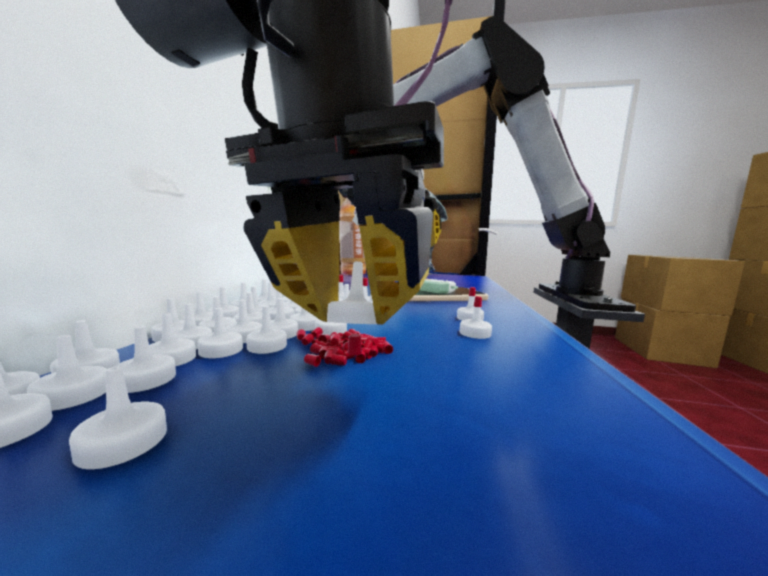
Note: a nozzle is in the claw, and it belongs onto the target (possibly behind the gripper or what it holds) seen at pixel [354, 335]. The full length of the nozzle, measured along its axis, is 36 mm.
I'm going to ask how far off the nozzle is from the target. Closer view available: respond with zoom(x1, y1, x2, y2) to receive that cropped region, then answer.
zoom(300, 260, 400, 360)
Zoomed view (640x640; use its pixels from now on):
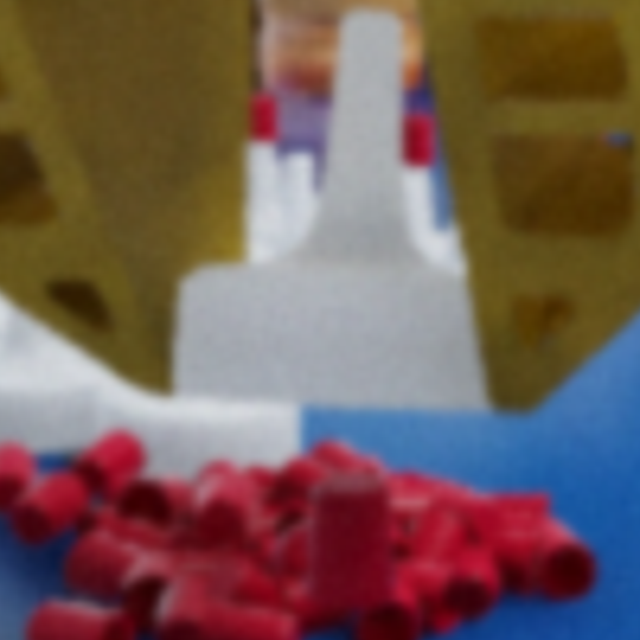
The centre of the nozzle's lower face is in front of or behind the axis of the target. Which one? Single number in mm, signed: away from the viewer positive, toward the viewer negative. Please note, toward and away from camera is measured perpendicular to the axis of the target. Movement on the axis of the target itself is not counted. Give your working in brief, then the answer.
Bottom at [350, 401], target at [351, 482]
Gap along the axis ≈ 7.1 mm
Pushed straight on, it lands at [349, 475]
Its miss has a component of 7.2 px away from the viewer
Scale that way ≈ 3.61 px/mm
Offset = 7.2 / 3.61 = 2.0 mm
Final answer: 2.0
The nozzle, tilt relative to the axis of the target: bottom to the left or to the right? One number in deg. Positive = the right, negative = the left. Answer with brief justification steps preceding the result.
Bottom at [350, 401]
30 mm back along its center line: [368, 77]
If it were straight, that would be at [356, 76]
The difference has a component of 12.2 px to the right
At about 11.04 px/mm, that's 12.2 / 11.04 = 1.1 mm
Its rear end leans asin(1.1 / 30) = 2° that way, so its bottom points to the left
Final answer: -2
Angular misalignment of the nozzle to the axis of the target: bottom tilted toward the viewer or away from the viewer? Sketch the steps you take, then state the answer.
If it were straight, the nozzle would be seen about 73° from end-on
It's seen about 88° from end-on
Its rear end leans 88 - 73 = 15° away from the viewer, so its bottom points toward the viewer
Final answer: toward
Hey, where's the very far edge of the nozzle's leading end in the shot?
[349, 396]
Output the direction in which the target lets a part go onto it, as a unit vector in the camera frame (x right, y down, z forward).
[-0.03, 0.98, 0.17]
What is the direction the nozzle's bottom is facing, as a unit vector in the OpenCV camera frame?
[-0.05, 0.99, -0.09]
